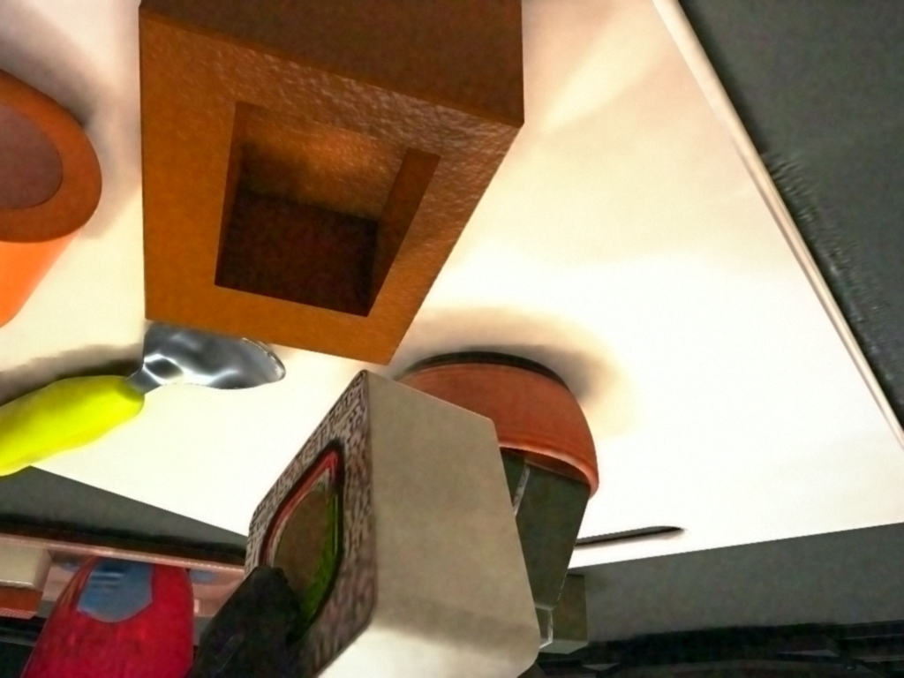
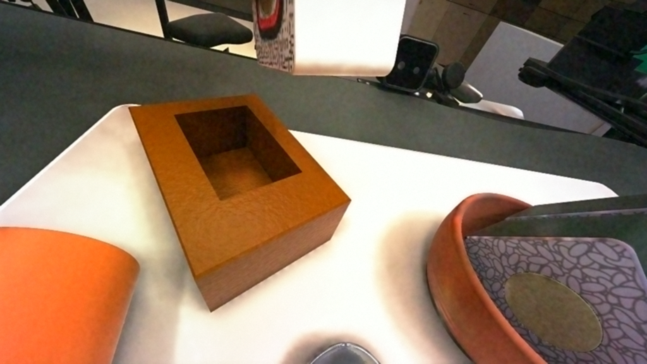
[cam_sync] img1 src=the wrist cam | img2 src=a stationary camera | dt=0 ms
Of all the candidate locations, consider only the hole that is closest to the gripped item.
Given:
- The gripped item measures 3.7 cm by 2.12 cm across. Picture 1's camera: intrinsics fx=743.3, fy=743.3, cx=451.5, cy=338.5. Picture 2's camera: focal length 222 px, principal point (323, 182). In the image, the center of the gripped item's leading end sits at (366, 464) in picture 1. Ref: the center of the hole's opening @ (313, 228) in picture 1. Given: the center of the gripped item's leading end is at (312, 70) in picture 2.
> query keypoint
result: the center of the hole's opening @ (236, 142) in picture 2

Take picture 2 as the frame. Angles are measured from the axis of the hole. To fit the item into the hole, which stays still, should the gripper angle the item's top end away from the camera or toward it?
Angle the top end 19 degrees toward the camera.
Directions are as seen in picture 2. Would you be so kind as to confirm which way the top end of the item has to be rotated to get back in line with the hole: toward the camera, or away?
Toward
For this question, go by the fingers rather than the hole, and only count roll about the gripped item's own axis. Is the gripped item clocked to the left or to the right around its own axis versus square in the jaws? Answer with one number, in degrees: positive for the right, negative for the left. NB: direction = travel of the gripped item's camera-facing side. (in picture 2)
-1
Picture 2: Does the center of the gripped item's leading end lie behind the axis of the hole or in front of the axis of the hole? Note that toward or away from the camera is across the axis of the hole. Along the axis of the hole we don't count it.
in front
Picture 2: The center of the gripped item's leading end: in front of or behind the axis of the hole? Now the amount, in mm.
in front, 5.5 mm
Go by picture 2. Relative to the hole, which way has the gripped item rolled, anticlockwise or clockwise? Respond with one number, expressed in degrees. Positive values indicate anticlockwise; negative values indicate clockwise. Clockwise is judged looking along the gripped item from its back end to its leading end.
-16
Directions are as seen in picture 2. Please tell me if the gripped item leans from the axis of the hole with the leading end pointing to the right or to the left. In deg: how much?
right, 8 degrees
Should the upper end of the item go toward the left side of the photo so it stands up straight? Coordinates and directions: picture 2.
No
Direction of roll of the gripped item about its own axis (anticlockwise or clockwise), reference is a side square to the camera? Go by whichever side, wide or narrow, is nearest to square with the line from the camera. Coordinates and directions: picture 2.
anticlockwise
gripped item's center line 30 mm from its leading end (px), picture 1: (373, 654)
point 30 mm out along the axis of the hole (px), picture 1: (284, 406)
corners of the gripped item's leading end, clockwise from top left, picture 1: (364, 361), (490, 412), (367, 545), (250, 513)
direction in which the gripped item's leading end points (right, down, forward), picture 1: [-0.12, -0.64, 0.76]
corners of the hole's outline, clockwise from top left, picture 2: (173, 114), (246, 105), (302, 172), (220, 201)
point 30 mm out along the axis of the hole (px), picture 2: (231, 47)
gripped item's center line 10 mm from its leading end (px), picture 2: (313, 22)
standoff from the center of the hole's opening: 30.4 mm
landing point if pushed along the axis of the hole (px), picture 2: (295, 158)
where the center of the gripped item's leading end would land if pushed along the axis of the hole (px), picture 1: (382, 299)
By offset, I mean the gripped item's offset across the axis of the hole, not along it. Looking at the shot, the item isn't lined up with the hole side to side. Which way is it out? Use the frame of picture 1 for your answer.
Right
